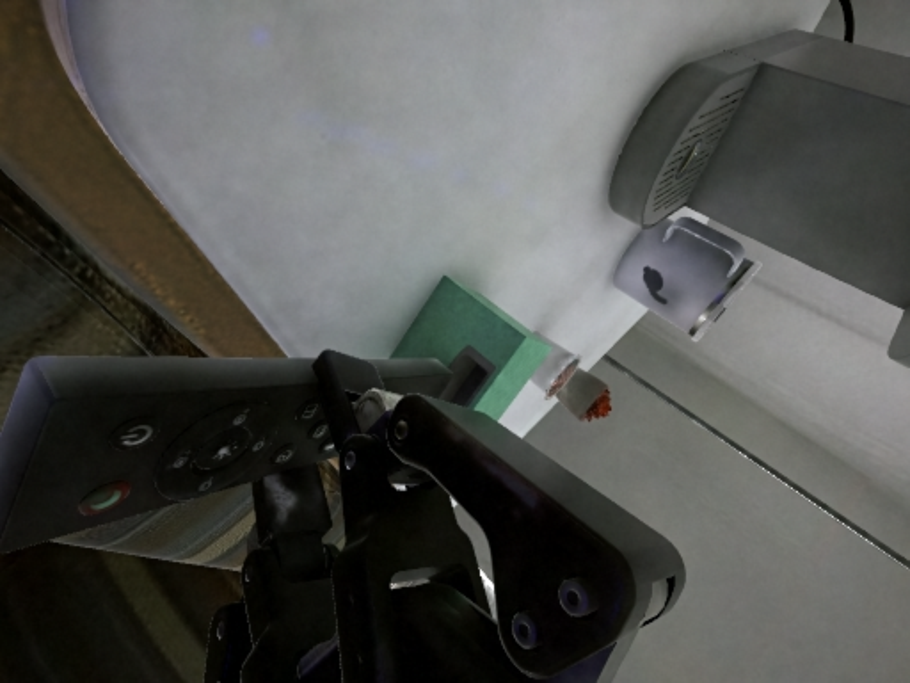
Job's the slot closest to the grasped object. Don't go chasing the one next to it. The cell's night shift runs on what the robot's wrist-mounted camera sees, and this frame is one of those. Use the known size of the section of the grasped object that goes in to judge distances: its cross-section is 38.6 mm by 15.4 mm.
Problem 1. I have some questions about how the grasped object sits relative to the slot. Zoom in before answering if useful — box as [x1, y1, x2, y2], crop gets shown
[160, 200, 540, 580]
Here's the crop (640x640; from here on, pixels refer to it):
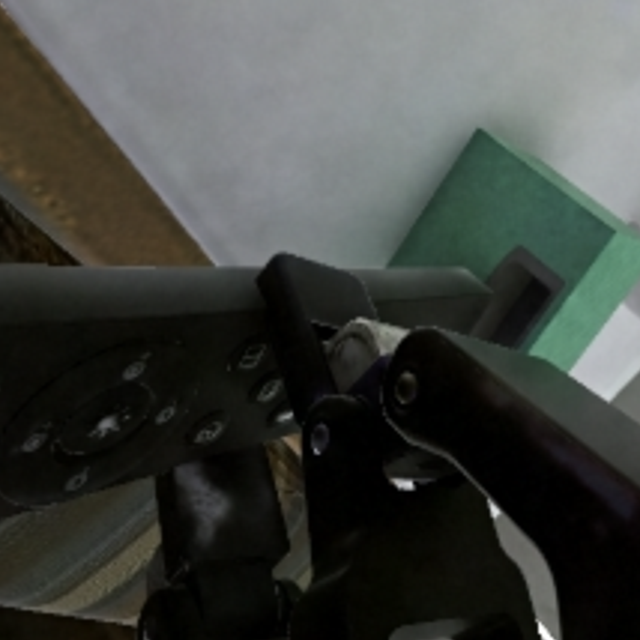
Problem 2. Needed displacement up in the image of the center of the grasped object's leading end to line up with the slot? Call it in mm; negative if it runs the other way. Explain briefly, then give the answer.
Leading end at (446, 328), slot at (492, 327)
Gap along the axis ≈ 2.0 mm
Pushed straight in, it lands at (449, 328)
Its miss has a component of 1.9 px down in the image
Scale that way ≈ 3.32 px/mm
Offset = 1.9 / 3.32 = 0.6 mm
Answer: 0.6
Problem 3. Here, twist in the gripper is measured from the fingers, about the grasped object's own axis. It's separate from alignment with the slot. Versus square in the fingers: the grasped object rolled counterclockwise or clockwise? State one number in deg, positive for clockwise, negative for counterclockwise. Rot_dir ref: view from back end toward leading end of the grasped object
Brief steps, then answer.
Across its leading end, its midline runs from (429, 313) to (463, 344)
Square in the fingers, that would run from (431, 310) to (461, 347)
So it's rolled about 9° counterclockwise
Answer: -9
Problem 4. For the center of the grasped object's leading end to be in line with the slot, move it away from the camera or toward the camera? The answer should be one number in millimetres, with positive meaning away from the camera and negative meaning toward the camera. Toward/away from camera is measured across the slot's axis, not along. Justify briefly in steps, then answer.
Leading end at (446, 328), slot at (492, 327)
Gap along the axis ≈ 2.0 mm
Pushed straight in, it lands at (449, 328)
Its miss has a component of 42.6 px away from the camera
Scale that way ≈ 2.86 px/mm
Offset = 42.6 / 2.86 = 14.9 mm
Answer: -14.9
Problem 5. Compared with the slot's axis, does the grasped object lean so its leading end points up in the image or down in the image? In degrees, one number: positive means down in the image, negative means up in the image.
-4
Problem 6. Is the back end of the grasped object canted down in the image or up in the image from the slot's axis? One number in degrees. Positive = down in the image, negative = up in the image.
4
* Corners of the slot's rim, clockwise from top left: (510, 255), (552, 291), (474, 399), (436, 360)
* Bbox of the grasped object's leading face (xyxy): [405, 268, 494, 391]
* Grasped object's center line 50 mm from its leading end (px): (338, 344)
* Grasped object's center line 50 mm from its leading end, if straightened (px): (336, 328)
